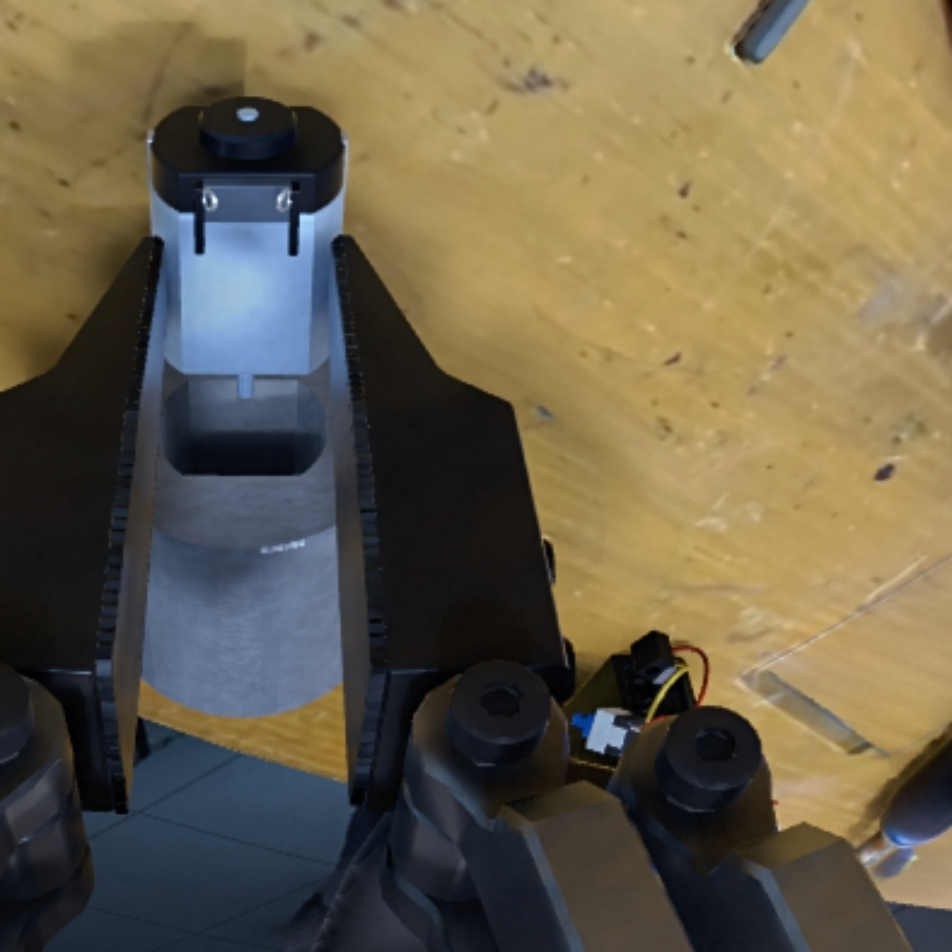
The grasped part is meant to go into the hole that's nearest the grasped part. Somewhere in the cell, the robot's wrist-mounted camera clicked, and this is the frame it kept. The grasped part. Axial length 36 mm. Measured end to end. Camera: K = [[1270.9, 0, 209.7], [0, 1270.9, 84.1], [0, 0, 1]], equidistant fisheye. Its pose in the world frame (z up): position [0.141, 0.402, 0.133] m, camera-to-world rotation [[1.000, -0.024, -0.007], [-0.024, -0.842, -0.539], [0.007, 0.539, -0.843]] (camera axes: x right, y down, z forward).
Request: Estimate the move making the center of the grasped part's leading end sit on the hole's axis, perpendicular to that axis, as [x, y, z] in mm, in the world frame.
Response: [-0.3, 0.0, -3.1]
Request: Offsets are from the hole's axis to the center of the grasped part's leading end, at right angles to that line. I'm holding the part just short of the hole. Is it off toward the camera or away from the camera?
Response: It's off toward the camera.
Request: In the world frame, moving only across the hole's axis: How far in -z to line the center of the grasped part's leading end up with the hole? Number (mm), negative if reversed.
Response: 3.1
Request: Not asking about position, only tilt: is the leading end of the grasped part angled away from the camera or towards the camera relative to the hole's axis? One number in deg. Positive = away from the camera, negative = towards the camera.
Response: -7.4
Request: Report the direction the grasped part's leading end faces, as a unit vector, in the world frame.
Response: [-0.02, -0.99, 0.13]
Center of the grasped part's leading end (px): (245, 394)
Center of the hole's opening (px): (242, 426)
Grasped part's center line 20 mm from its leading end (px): (246, 248)
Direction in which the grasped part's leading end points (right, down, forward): [0.01, 0.90, 0.43]
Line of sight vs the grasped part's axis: 50.8°
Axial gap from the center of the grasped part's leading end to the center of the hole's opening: 8.9 mm
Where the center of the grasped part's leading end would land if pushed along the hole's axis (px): (245, 445)
